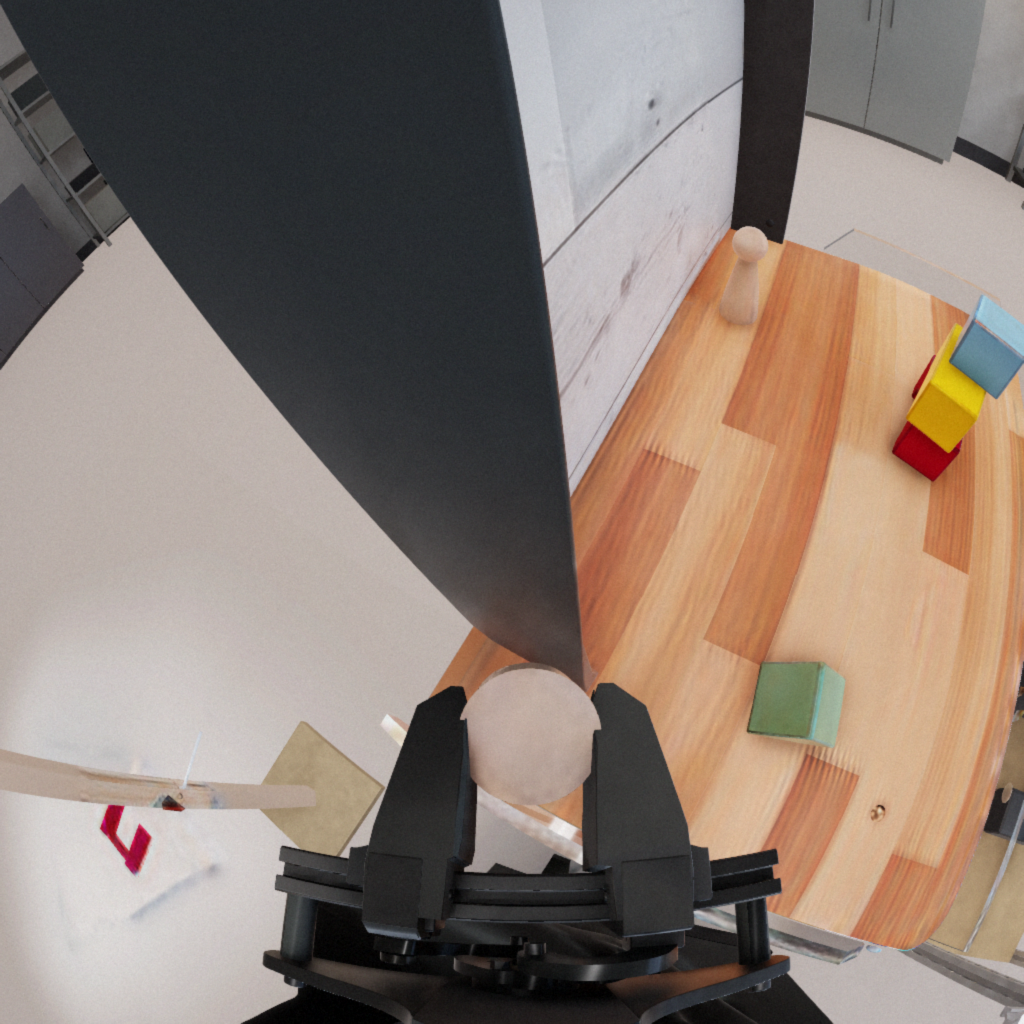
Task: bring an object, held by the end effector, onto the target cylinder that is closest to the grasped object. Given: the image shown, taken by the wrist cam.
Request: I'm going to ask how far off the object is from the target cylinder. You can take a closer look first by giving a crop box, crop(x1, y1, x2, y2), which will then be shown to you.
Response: crop(460, 570, 720, 830)
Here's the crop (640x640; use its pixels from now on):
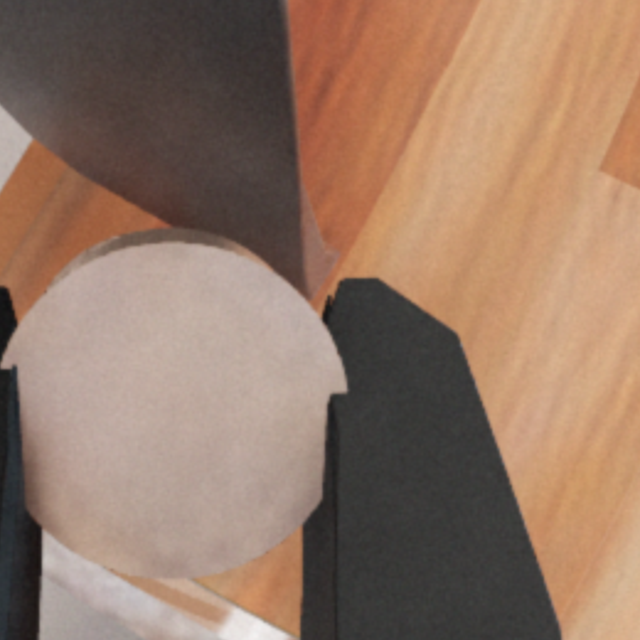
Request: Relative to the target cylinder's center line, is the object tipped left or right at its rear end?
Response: right
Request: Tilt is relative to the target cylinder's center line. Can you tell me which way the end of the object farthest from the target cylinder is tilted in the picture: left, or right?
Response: Right
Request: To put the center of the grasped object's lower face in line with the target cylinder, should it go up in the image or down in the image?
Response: up
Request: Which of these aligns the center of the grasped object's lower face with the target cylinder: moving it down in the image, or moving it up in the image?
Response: up
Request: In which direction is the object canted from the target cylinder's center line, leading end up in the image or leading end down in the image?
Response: up
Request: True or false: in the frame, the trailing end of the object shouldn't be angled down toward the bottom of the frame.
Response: True
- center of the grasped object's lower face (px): [171, 361]
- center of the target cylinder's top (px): [147, 350]
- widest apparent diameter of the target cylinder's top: 247 px
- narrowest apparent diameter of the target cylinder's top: 240 px
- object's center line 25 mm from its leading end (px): [171, 404]
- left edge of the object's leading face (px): [33, 365]
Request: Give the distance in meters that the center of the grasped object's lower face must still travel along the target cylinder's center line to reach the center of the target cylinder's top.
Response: Can't tell exactly from nearly end-on: probably 0.0070 to 0.0220 m. A look from the side would help.
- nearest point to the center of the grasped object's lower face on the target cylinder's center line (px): [123, 338]
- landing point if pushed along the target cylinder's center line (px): [190, 371]
